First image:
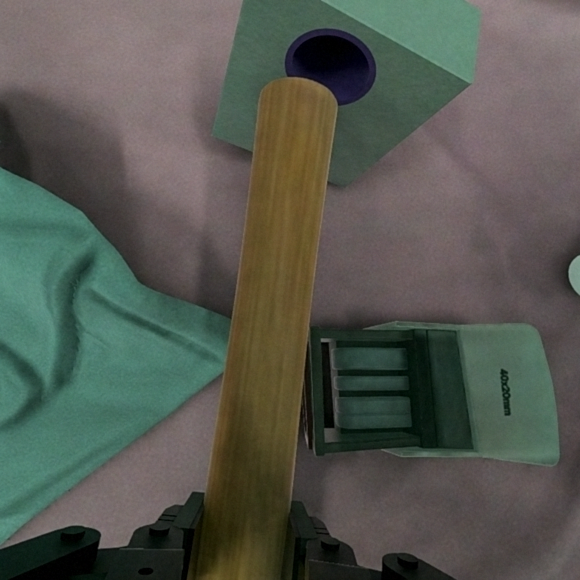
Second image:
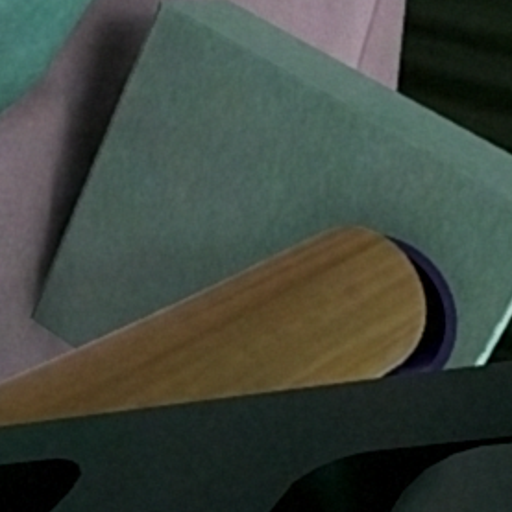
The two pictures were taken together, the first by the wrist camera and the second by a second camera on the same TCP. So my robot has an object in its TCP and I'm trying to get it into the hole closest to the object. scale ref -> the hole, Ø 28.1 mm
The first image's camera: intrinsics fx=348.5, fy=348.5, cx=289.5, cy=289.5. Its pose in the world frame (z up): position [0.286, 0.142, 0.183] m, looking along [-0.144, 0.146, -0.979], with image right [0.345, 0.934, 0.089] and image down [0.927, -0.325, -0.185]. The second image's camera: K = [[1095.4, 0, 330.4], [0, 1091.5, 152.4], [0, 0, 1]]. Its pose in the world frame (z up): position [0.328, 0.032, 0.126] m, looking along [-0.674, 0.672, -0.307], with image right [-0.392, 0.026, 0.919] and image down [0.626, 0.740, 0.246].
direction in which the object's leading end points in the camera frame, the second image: [0.52, -0.18, 0.84]

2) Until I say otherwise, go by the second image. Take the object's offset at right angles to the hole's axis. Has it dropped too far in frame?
No
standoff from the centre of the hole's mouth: 14 mm
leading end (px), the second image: (362, 296)
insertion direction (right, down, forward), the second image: [0.35, -0.14, 0.93]

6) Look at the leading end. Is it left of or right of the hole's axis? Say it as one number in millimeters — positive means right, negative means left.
2

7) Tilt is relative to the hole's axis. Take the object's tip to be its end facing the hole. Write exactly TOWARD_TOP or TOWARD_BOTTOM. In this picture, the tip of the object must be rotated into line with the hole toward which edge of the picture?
TOWARD_BOTTOM

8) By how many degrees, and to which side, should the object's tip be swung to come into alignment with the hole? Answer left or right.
11 degrees, left

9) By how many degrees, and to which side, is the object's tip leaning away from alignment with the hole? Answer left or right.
11 degrees, right
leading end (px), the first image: (299, 99)
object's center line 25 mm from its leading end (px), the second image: (285, 340)
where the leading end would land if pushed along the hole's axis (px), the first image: (306, 65)
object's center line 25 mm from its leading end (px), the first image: (289, 170)
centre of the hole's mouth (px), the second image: (374, 316)
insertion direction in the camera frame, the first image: [0.20, -0.96, 0.20]
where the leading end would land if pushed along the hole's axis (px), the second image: (386, 276)
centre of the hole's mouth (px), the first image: (329, 71)
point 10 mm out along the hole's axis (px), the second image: (358, 331)

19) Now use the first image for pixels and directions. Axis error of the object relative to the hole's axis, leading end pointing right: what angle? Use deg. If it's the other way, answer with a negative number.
-5

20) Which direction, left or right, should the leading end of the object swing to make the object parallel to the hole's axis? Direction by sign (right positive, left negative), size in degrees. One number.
5
